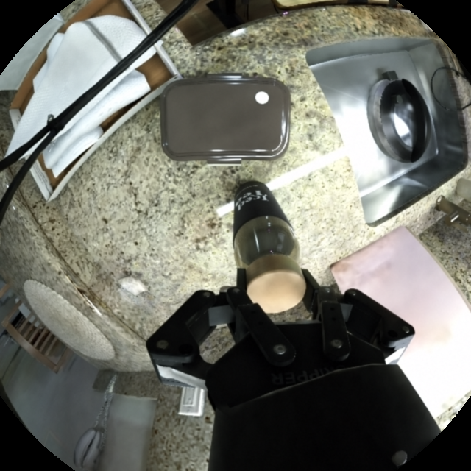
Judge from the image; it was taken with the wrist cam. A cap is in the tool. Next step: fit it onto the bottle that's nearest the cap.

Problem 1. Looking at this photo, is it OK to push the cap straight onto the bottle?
Yes. It's lined up and straight, so push it straight on.
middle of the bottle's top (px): (271, 272)
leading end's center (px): (272, 276)
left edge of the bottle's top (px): (249, 278)
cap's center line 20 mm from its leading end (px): (275, 293)
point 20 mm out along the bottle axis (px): (275, 288)
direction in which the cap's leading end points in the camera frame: [0.03, -0.49, 0.87]
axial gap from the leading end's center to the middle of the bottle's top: 4.9 mm
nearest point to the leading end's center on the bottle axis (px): (272, 276)
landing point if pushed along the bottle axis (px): (271, 273)
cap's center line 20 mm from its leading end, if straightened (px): (276, 293)
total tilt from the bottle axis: 2°
